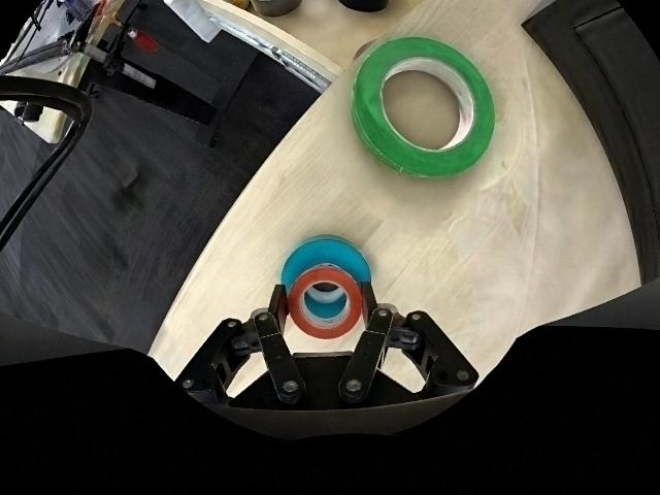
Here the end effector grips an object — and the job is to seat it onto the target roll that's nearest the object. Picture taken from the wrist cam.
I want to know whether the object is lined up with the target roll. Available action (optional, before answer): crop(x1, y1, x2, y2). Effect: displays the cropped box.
crop(200, 190, 400, 390)
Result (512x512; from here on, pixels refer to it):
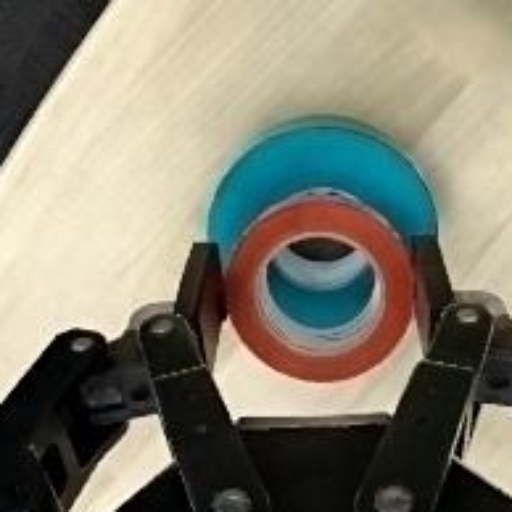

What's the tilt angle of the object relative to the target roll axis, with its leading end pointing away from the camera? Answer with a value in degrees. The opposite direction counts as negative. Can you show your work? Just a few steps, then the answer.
If it were straight, the object would be seen about 26° from end-on
It's seen about 14° from end-on
Its back end leans 26 - 14 = 12° towards the camera, so its leading end points away from the camera
Answer: +12

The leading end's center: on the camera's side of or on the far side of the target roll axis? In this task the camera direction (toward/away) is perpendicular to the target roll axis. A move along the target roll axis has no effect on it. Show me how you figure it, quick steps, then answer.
Leading end at (320, 277), target roll at (322, 241)
Gap along the axis ≈ 9.2 mm
Pushed straight on, it lands at (321, 265)
Its miss has a component of 23.9 px away from the camera
Scale that way ≈ 2.93 px/mm
Offset = 23.9 / 2.93 = 8.2 mm
Answer: Far side
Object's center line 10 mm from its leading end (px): (320, 285)
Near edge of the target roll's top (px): (326, 126)
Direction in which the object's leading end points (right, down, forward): [0.00, -0.04, 1.00]
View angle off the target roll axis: 23°
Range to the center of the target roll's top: 20.7 cm
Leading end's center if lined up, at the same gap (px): (321, 253)
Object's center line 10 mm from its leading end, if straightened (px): (320, 292)
